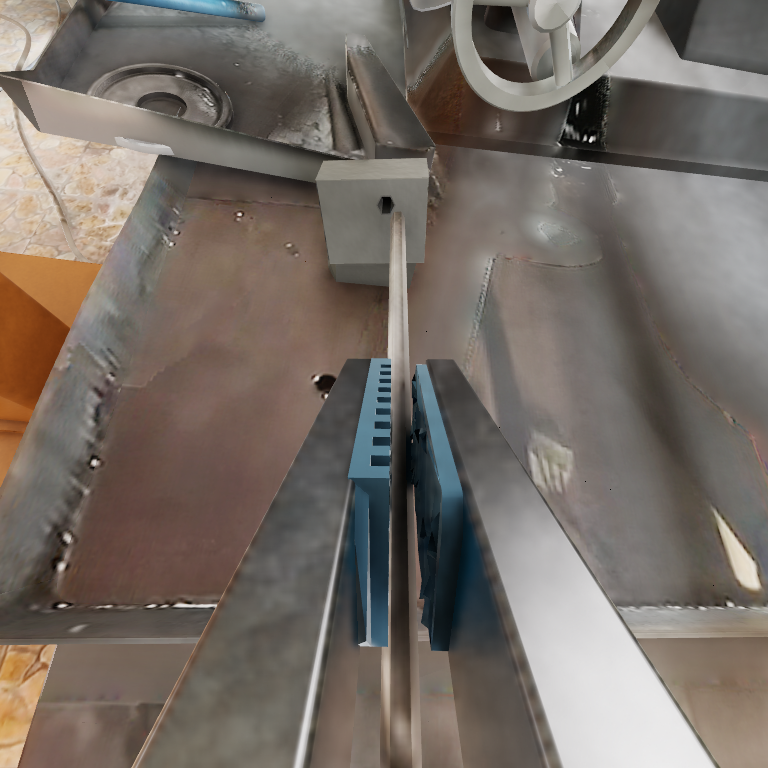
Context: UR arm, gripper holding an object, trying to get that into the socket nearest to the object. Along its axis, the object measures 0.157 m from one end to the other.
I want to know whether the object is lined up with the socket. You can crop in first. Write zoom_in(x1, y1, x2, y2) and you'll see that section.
zoom_in(370, 170, 470, 270)
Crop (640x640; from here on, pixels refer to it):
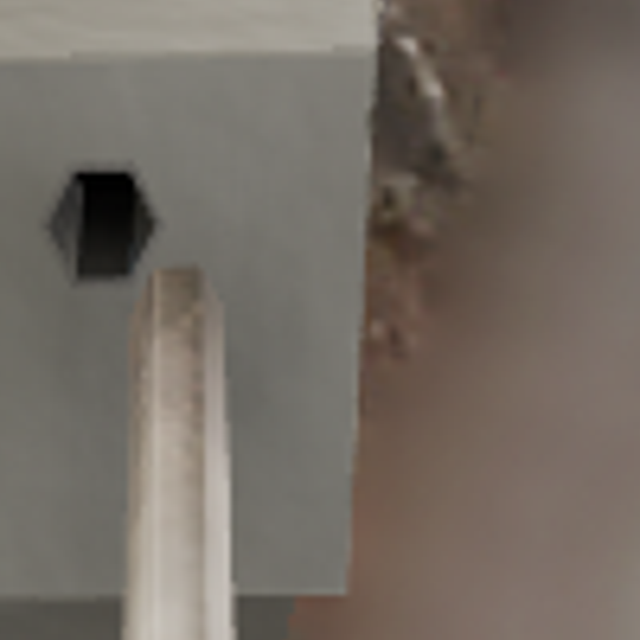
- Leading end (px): [176, 308]
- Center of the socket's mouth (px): [102, 225]
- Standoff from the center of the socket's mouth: 0.014 m
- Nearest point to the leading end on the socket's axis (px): [94, 321]
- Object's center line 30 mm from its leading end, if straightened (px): [169, 568]
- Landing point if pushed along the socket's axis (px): [179, 213]

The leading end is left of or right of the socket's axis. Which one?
Right

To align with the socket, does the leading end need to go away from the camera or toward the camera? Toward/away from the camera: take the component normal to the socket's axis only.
Away

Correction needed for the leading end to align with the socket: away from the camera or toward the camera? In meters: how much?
Away, 0.001 m

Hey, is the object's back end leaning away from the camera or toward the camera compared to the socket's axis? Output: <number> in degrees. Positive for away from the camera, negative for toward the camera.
1
